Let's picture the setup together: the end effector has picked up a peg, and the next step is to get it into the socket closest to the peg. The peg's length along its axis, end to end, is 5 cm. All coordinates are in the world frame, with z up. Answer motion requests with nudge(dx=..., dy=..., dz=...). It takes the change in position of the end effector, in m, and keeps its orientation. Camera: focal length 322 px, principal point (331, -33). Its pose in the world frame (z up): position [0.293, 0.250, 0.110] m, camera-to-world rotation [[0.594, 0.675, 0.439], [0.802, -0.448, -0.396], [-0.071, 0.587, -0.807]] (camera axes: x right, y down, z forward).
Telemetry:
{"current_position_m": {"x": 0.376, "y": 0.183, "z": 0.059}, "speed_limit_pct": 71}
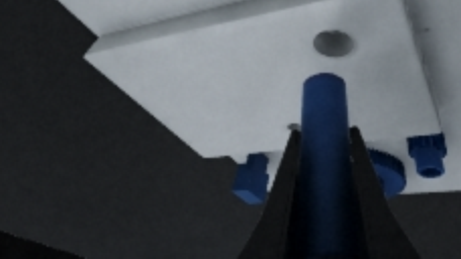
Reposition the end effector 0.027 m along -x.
nudge(dx=-0.027, dy=0.000, dz=0.000)

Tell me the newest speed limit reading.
71%
